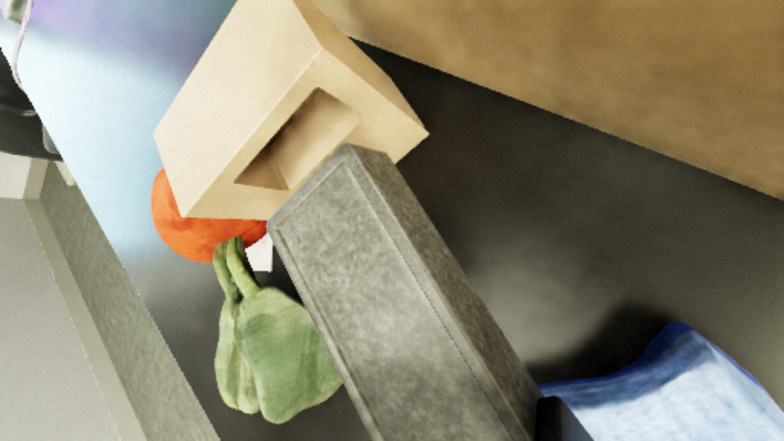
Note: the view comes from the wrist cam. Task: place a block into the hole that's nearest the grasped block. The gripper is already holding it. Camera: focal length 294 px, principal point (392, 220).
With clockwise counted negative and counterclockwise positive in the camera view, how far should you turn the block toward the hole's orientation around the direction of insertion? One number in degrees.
-3°
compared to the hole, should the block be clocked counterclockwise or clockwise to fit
clockwise
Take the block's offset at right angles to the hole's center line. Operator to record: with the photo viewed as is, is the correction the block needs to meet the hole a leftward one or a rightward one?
Leftward
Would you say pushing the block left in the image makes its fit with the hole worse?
No
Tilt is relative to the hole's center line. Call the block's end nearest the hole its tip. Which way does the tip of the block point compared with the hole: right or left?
Left
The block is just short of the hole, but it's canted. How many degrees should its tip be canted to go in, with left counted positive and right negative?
-2°
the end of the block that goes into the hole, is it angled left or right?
left
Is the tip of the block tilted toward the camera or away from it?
toward
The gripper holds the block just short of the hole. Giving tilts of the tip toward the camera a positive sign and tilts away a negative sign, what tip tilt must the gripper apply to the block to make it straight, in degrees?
-4°
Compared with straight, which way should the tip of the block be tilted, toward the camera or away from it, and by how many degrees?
Away from the camera, 4°
